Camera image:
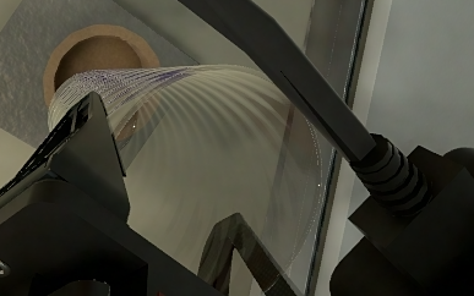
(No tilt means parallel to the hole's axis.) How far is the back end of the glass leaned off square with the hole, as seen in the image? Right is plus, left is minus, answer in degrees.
8°
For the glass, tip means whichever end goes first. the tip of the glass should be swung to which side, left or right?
right
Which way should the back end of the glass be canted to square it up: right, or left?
It should be canted left.
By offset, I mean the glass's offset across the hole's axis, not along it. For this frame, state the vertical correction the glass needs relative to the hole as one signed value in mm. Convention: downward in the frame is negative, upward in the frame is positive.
+18 mm
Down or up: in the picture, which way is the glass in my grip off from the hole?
down
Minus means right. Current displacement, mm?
8 mm
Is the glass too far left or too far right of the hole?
left
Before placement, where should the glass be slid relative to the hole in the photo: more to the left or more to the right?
It should be slid more to the right.
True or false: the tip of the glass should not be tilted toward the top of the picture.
False
